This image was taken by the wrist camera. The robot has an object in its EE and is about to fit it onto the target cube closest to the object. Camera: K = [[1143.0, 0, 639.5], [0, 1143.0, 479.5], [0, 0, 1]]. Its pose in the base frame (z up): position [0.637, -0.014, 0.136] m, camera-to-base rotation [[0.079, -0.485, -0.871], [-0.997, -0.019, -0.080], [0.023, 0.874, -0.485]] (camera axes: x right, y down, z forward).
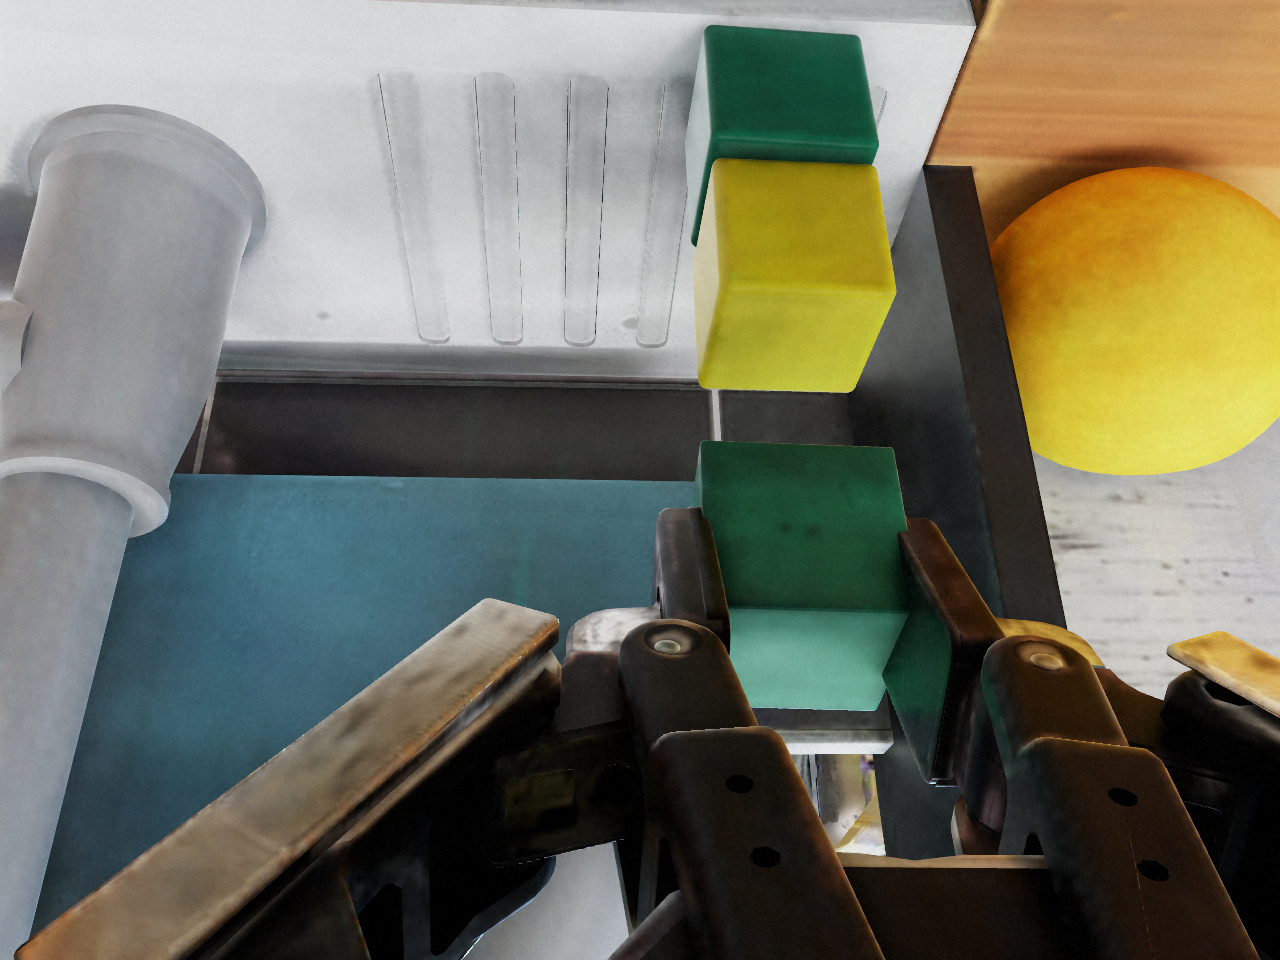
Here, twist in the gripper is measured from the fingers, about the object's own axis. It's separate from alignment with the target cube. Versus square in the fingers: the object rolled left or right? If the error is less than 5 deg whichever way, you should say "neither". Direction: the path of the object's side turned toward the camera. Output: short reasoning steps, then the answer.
Across its leading end, its midline runs from (691, 497) to (873, 504)
Square in the fingers, that would run from (691, 497) to (873, 504)
So it's rolled about 0°
So: neither
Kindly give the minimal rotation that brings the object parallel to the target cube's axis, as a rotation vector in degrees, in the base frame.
[2, -9, 0]
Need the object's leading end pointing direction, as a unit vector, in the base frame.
[-0.16, -0.04, -0.99]
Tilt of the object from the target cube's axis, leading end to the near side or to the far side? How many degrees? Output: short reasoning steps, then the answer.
If it were straight, the object would be seen about 62° from end-on
It's seen about 53° from end-on
Its back end leans 62 - 53 = 9° to the near side, so its leading end points to the far side
So: 9 deg to the far side
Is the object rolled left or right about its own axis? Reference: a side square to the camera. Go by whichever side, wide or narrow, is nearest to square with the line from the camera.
right
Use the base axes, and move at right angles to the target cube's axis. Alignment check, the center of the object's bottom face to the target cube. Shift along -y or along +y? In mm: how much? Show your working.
Move right ≈ 4.0 mm, along [0.24, -0.97, 0.00]
Move to the far side ≈ -0.1 mm, along [-0.97, -0.24, 0.00]
y: 4.0 × -0.97 + -0.1 × -0.24 = -3.9 mm
So: 3.9 mm -y
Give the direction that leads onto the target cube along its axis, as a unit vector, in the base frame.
[0.00, 0.00, -1.00]
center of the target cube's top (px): (792, 347)
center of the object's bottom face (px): (783, 501)
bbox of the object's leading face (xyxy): [684, 438, 894, 556]
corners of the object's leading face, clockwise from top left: (700, 438), (894, 445), (855, 556), (684, 550)
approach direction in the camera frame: [-0.02, -0.87, 0.48]
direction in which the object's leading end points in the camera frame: [0.01, -0.78, 0.62]
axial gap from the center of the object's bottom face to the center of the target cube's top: 29.5 mm
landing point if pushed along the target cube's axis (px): (768, 350)
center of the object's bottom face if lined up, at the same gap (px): (808, 498)
